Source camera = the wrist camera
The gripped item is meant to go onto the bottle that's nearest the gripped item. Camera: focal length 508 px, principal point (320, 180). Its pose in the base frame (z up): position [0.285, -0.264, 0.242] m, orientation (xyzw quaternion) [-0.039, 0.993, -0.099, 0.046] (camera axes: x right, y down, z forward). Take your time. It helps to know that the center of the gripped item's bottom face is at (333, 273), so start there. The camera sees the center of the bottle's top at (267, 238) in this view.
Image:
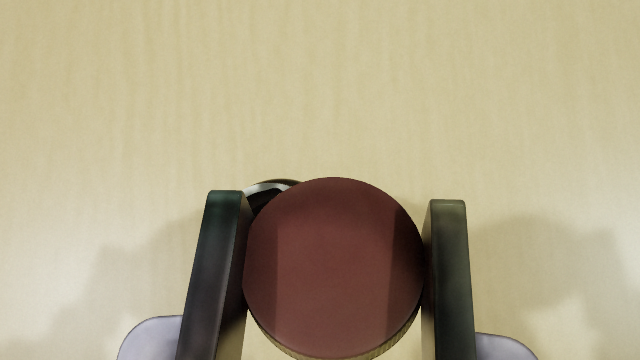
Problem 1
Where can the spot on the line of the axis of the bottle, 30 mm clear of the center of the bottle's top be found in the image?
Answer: (245, 227)
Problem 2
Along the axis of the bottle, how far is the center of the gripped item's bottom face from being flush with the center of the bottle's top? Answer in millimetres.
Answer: Hard to tell when looking along the axis: roughly 27 to 44 mm. A look from the side would settle it.
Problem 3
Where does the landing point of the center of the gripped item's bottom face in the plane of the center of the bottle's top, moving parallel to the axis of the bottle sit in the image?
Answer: (340, 275)
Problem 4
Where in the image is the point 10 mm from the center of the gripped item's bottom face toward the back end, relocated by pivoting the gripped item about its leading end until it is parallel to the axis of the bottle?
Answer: (331, 272)
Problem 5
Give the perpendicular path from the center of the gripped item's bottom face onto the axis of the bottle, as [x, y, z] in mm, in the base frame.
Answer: [23.2, -9.4, 0.0]
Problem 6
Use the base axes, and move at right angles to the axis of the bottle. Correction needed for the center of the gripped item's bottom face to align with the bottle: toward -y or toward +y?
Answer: -y
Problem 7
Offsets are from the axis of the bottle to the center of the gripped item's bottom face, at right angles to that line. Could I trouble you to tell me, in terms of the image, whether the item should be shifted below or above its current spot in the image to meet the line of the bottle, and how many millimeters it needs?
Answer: Above, 11 mm
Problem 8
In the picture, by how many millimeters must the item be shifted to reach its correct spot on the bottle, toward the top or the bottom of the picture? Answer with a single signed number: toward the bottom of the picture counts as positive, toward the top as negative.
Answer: -11 mm
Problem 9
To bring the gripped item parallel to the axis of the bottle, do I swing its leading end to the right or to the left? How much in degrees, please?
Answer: 1 degree right
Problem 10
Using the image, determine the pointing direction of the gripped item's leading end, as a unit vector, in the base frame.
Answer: [-0.01, 0.23, -0.97]
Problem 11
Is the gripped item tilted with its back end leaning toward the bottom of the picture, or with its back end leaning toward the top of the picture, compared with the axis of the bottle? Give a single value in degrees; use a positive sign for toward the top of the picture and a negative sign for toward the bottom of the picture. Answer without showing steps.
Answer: 14
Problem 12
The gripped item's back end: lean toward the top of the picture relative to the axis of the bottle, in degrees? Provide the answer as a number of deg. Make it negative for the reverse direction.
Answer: 14
